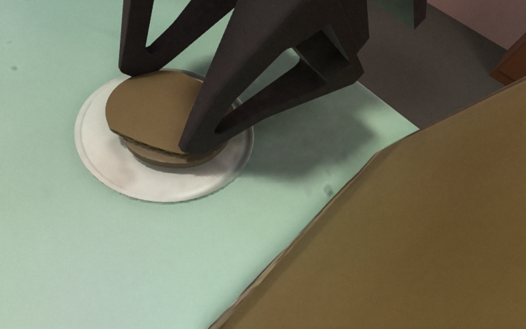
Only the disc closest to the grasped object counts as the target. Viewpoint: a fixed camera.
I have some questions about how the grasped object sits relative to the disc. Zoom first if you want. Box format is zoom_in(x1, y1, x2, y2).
zoom_in(20, 30, 260, 270)
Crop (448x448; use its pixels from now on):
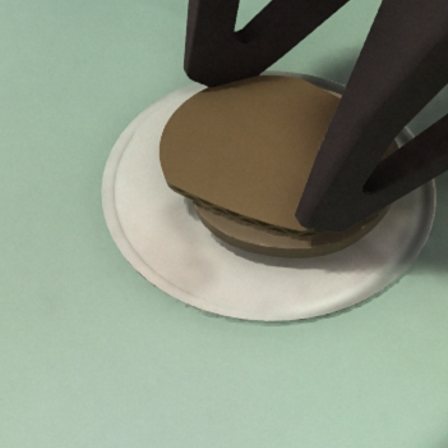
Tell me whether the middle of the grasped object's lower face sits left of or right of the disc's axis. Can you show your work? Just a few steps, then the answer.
Lower end at (276, 154), disc at (295, 157)
Gap along the axis ≈ 1.5 mm
Pushed straight on, it lands at (277, 158)
Its miss has a component of 18.4 px left
Scale that way ≈ 4.02 px/mm
Offset = 18.4 / 4.02 = 4.6 mm
Answer: left
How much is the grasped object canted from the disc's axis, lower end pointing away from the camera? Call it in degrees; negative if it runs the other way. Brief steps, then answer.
If it were straight, the grasped object would be seen about 43° from end-on
It's seen about 42° from end-on
Its upper end leans 43 - 42 = 1° toward the camera, so its lower end points away from the camera
Answer: 1
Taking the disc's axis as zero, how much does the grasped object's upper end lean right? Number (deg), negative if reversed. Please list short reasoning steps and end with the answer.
Lower end at (276, 154)
10 mm back along its center line: (275, 126)
If it were straight, that would be at (274, 125)
The difference has a component of 0.5 px right
At about 4.35 px/mm, that's 0.5 / 4.35 = 0.1 mm
Its upper end leans asin(0.1 / 10) = 1° that way, so its lower end points left
Answer: 1
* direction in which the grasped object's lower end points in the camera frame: [-0.22, 0.54, 0.81]
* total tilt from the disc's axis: 1 deg
